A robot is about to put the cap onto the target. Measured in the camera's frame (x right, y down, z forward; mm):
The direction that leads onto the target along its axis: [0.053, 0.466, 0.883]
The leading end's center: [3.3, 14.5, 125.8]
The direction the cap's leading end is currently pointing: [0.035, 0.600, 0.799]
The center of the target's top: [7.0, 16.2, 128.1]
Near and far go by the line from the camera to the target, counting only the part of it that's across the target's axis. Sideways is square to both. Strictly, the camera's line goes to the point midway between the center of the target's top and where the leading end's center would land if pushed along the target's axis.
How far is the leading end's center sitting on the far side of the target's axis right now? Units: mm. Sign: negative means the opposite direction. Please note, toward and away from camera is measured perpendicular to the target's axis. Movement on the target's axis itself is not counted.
0.6

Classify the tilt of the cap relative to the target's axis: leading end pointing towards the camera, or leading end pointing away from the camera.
towards

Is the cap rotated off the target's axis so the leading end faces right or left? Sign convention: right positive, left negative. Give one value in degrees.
-1

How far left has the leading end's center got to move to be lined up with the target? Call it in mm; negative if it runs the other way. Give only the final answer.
-3.6
